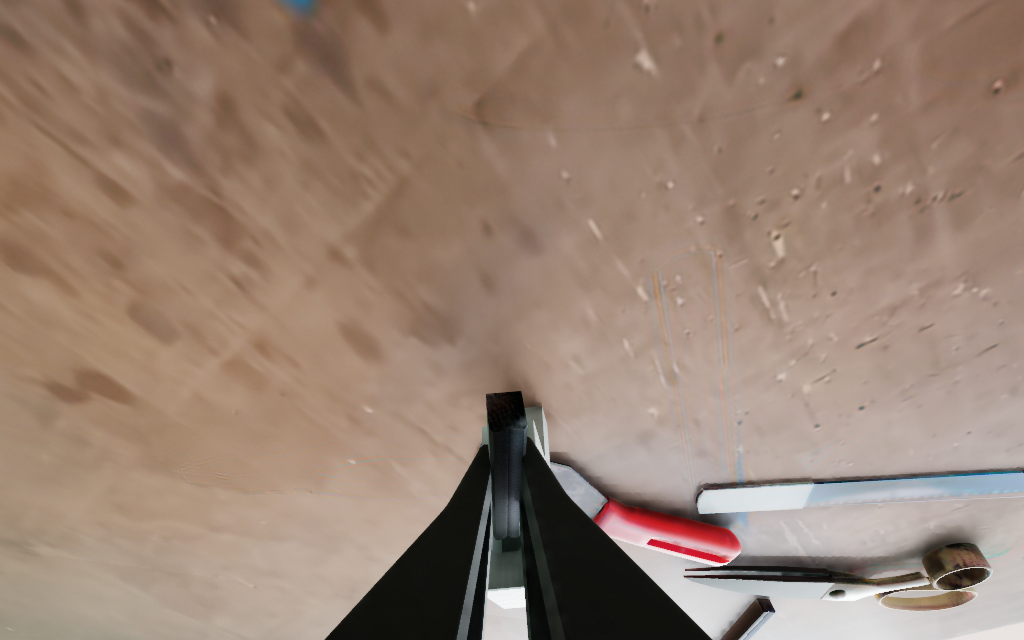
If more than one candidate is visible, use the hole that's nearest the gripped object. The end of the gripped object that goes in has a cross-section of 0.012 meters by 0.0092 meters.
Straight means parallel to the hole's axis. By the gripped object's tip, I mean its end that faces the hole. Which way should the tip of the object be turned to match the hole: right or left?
Right
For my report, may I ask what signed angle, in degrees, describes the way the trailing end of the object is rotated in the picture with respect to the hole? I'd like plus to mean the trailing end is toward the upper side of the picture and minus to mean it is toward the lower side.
+7°
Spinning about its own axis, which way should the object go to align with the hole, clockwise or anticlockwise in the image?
It should go clockwise.
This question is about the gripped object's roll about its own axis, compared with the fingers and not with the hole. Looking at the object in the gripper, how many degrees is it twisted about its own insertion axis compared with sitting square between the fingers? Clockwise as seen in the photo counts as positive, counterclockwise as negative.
-6°
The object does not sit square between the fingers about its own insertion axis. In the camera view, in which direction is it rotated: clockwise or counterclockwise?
Counterclockwise
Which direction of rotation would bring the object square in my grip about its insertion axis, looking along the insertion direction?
Clockwise
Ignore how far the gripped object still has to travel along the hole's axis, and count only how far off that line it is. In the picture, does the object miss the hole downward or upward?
It misses upward in the picture.
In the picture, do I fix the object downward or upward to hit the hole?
Fix it downward in the picture.
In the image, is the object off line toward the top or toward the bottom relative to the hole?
Toward the top
